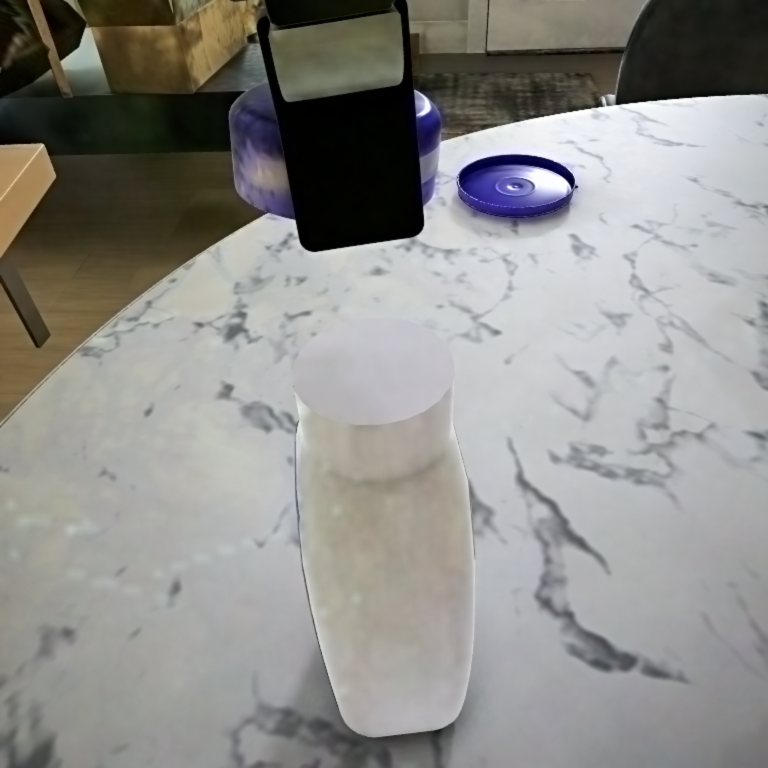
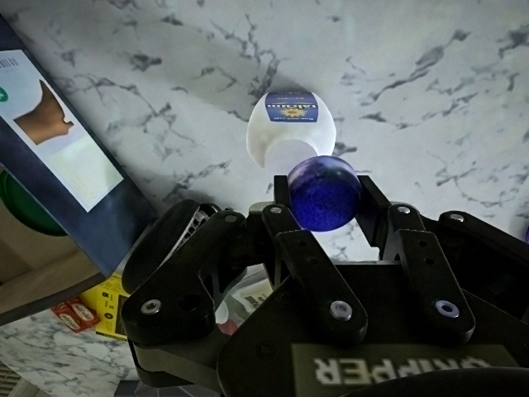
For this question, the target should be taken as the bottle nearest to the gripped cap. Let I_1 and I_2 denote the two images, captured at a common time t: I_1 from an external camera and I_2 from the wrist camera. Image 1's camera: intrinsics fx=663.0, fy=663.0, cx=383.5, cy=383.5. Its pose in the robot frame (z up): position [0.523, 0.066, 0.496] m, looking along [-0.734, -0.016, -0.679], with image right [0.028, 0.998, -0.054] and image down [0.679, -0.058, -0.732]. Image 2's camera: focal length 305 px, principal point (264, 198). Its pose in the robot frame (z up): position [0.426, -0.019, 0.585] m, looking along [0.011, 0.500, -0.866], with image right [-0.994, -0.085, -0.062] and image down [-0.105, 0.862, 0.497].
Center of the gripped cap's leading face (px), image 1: (335, 183)
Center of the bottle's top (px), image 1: (372, 366)
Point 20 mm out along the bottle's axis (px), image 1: (365, 291)
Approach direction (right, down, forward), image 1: [0.05, 0.73, 0.68]
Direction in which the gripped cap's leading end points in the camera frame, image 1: [-0.05, 0.79, 0.62]
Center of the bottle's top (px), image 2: (291, 165)
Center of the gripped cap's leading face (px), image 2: (320, 187)
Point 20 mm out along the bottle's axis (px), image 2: (292, 179)
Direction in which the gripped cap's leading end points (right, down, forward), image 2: [-0.01, -0.59, 0.81]
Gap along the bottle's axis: 36.4 mm
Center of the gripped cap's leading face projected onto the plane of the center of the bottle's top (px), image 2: (314, 161)
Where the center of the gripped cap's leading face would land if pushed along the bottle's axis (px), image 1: (351, 327)
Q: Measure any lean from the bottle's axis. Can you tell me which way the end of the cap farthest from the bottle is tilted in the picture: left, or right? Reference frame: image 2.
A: Right
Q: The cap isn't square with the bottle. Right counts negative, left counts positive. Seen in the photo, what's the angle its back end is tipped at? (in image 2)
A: -3°
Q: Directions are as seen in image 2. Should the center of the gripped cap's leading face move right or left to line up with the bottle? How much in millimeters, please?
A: Left, 15.2 mm
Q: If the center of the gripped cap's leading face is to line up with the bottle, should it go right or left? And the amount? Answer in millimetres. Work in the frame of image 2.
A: Left, 15.2 mm
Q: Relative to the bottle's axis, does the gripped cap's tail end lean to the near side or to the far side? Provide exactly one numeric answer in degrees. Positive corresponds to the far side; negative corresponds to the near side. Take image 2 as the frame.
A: 7
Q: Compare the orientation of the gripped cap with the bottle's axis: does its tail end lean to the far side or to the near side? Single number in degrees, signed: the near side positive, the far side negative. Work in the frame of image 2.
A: -7
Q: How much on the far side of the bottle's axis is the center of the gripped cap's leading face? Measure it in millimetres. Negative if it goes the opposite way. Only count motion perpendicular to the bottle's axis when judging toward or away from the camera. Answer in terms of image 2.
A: -0.9
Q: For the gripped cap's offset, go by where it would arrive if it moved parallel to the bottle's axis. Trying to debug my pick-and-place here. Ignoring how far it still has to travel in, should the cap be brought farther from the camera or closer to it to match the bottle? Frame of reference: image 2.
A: Farther
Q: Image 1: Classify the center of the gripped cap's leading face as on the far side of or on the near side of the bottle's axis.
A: Far side
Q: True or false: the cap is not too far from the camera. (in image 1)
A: False
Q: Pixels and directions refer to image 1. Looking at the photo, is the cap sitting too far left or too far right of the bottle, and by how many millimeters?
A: Too far left, 3.9 mm
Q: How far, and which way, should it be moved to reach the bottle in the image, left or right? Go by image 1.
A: 3.9 mm right
